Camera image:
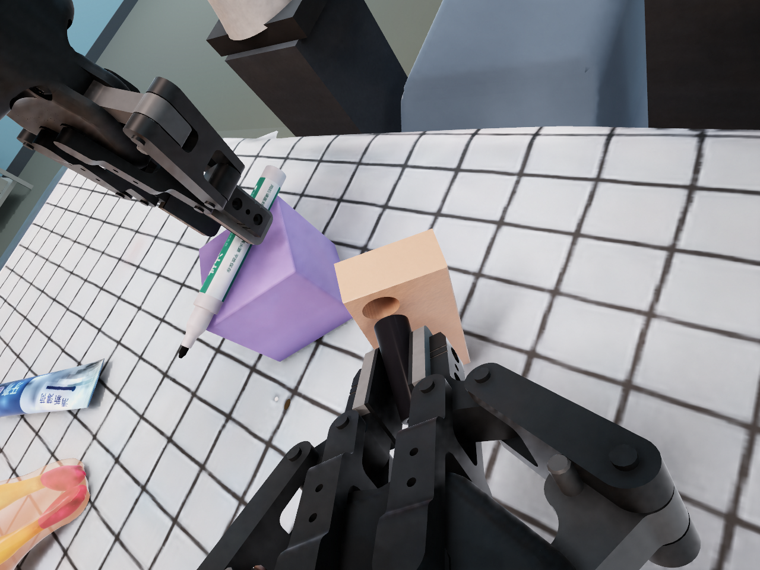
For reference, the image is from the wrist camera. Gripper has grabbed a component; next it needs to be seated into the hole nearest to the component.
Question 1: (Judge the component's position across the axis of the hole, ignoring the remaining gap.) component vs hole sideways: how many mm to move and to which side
2.2 mm, left
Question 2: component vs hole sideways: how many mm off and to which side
2.2 mm, right
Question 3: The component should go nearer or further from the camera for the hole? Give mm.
Nearer, 5.5 mm.
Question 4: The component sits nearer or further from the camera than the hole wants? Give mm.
Further, 5.5 mm.
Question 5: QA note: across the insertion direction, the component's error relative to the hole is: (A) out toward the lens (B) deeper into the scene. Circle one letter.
B
